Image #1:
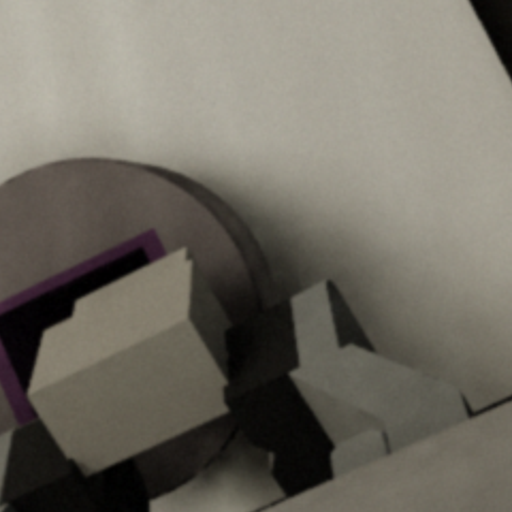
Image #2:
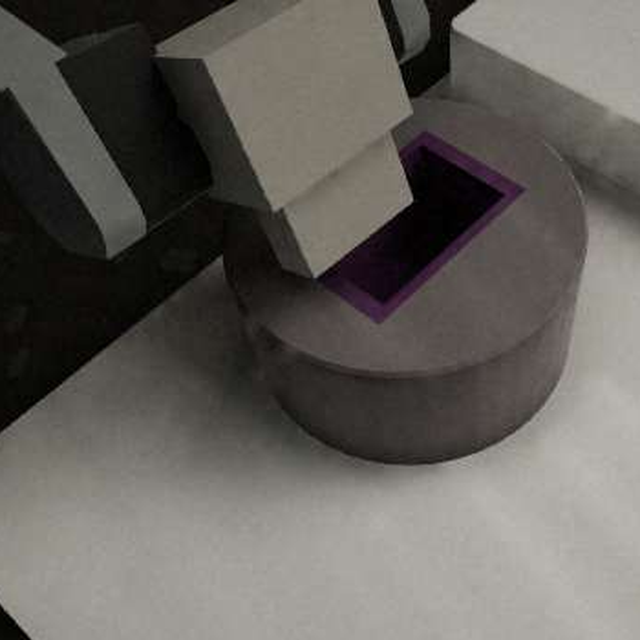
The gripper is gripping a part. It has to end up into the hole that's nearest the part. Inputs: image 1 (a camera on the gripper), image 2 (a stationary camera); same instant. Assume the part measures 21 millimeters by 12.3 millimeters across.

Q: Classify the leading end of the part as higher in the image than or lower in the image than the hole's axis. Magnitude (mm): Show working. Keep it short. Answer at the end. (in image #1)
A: Leading end at [146, 298], hole at [88, 332]
Gap along the axis ≈ 7.1 mm
Pushed straight in, it lands at [155, 295]
Its miss has a component of 38.5 px up in the image
Scale that way ≈ 7.44 px/mm
Offset = 38.5 / 7.44 = 5.2 mm
Final answer: Higher, 5.2 mm
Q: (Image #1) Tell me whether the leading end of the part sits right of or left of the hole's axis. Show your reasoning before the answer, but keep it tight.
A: Leading end at [146, 298], hole at [88, 332]
Gap along the axis ≈ 7.1 mm
Pushed straight in, it lands at [155, 295]
Its miss has a component of 66.7 px right
Scale that way ≈ 7.25 px/mm
Offset = 66.7 / 7.25 = 9.2 mm
Final answer: Right
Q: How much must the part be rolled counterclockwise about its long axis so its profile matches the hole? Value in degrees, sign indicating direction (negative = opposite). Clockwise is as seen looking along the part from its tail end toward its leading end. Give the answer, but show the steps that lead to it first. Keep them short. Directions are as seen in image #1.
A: Across its leading end, its midline runs from [91, 325] to [202, 271]
Matched to the hole, that would run from [90, 324] to [202, 272]
So it's rolled about 1° counterclockwise
Final answer: -1
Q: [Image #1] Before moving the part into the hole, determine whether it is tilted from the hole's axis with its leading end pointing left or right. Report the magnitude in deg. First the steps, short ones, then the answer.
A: Leading end at [146, 298]
20 mm back along its center line: [136, 375]
If it were straight, that would be at [115, 310]
The difference has a component of 18.3 px right
At about 8.46 px/mm, that's 18.3 / 8.46 = 2.2 mm
Its tail end leans asin(2.2 / 20) = 6° that way, so its leading end points left
Final answer: Left, 6 degrees
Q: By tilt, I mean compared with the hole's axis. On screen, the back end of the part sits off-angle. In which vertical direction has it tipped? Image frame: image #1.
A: Down
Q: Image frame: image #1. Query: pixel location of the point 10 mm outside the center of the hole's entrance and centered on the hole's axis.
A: [71, 339]
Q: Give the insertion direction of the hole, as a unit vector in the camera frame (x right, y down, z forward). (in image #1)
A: [0.20, 0.06, 0.98]
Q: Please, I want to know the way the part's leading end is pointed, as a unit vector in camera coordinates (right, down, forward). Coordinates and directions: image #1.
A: [0.08, -0.33, 0.94]
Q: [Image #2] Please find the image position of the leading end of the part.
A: [343, 232]
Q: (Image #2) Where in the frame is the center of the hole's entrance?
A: [403, 219]
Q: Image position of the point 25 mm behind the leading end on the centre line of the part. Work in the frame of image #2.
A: [255, 17]
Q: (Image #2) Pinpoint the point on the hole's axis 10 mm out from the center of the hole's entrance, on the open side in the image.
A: [398, 161]
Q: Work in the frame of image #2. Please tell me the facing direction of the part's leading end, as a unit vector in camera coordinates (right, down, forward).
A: [0.29, 0.73, 0.62]
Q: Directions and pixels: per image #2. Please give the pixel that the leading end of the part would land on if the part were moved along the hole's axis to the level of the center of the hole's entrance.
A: [351, 271]
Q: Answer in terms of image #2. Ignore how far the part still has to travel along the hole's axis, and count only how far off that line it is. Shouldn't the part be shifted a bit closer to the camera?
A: No
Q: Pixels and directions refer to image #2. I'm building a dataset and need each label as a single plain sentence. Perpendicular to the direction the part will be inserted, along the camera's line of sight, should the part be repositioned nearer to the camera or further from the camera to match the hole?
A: It should be repositioned further from the camera.
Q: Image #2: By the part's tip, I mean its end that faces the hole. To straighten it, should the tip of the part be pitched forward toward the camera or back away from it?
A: The tip should be pitched back away from the camera.
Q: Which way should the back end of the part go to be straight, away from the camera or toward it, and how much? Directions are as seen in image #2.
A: Toward the camera, 20 degrees.
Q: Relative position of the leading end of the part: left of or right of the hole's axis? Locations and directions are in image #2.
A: Left
